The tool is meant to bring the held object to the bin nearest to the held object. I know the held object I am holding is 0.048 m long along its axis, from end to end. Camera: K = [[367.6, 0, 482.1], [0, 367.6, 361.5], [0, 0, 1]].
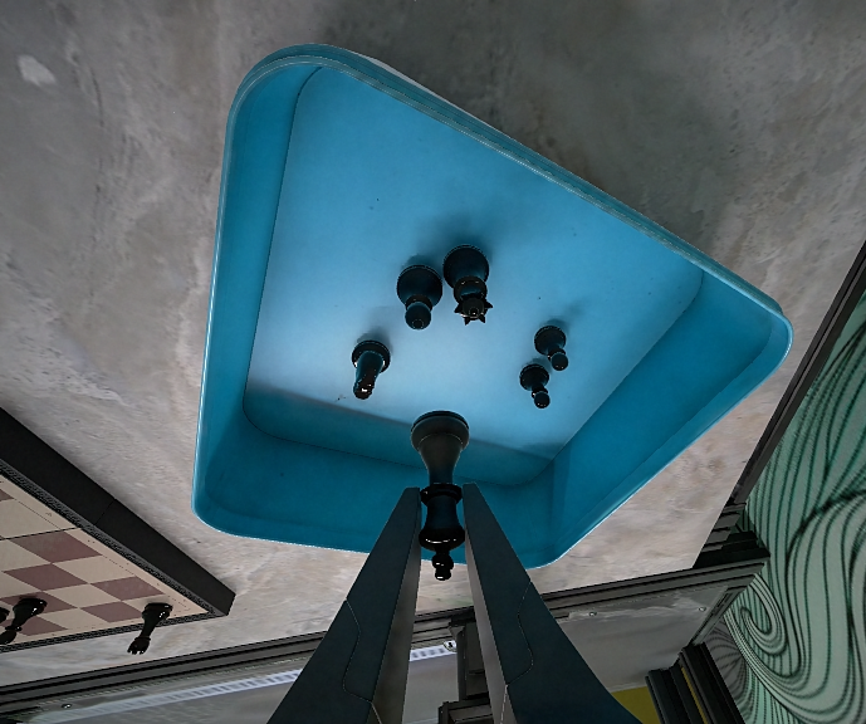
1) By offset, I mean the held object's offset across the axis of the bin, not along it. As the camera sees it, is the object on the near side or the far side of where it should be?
the near side
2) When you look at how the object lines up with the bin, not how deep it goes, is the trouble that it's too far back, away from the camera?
No
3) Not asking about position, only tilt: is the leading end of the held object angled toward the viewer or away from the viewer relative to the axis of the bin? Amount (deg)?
Toward, 5°
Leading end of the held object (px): [440, 428]
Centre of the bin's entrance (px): [473, 442]
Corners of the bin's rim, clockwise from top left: [243, 3], [818, 333], [541, 573], [190, 531]
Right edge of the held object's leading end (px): [468, 425]
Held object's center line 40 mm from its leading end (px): [442, 547]
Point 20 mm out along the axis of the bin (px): [478, 488]
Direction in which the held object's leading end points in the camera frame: [-0.10, -0.67, 0.74]
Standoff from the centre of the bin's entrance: 3.5 mm
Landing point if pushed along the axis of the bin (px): [440, 420]
